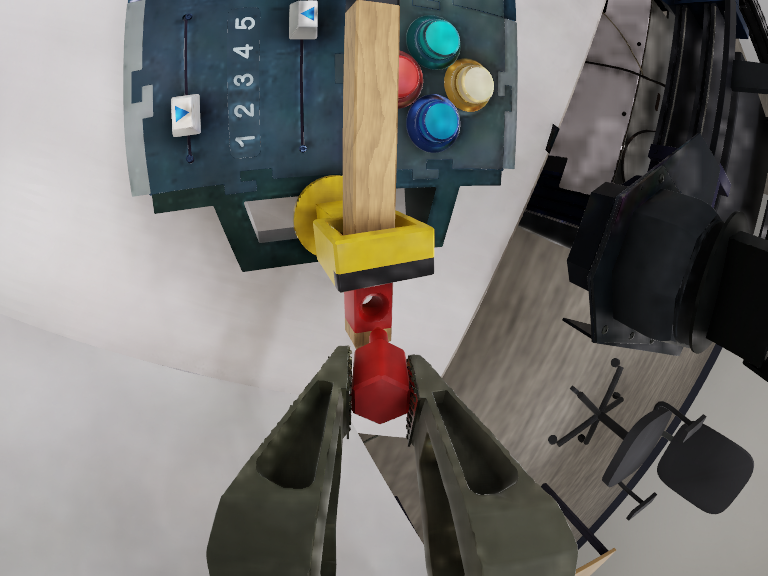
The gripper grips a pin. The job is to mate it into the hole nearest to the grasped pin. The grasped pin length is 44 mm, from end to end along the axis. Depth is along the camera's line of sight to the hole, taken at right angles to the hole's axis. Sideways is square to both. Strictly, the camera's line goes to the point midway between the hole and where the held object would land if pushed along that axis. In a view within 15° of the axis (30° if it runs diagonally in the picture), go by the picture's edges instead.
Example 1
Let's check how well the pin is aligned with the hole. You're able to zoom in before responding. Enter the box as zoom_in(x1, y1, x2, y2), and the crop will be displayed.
zoom_in(330, 270, 430, 370)
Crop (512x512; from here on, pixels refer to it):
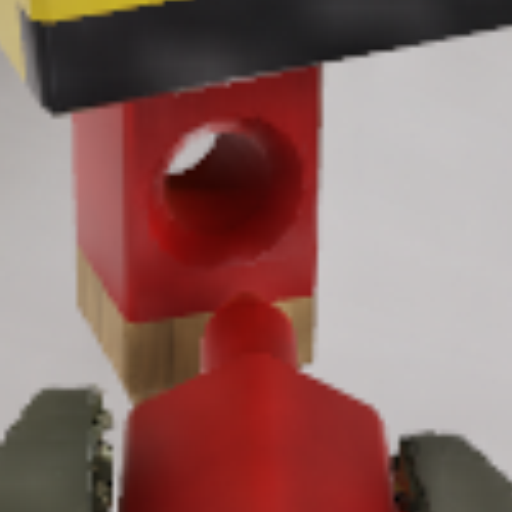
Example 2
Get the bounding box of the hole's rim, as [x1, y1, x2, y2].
[154, 124, 296, 262]
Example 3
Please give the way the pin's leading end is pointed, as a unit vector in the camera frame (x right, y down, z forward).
[-0.03, -0.38, 0.92]
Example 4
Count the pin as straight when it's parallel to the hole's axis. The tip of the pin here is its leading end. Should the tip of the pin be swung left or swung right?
It should be swung left.
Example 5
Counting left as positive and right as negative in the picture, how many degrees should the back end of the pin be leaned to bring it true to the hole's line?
-15.8°
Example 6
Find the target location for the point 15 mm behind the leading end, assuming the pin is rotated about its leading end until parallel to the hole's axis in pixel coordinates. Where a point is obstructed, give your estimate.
(321, 405)
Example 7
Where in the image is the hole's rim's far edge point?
(265, 244)
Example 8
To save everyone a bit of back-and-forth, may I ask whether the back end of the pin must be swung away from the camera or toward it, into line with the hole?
Away
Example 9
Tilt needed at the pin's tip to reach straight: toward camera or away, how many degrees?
Toward, 10.8°
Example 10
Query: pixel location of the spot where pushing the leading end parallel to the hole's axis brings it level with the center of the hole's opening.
(233, 288)
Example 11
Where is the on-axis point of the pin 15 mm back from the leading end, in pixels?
(251, 411)
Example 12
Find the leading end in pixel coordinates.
(248, 308)
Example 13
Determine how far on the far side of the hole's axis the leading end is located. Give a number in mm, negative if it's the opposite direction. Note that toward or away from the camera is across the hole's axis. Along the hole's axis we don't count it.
7.2
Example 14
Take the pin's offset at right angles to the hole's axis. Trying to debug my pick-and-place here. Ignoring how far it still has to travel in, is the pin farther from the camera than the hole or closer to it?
Farther
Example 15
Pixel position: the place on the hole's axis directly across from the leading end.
(241, 212)
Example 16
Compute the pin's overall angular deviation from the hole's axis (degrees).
19.1
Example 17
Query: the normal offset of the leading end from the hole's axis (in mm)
8.2
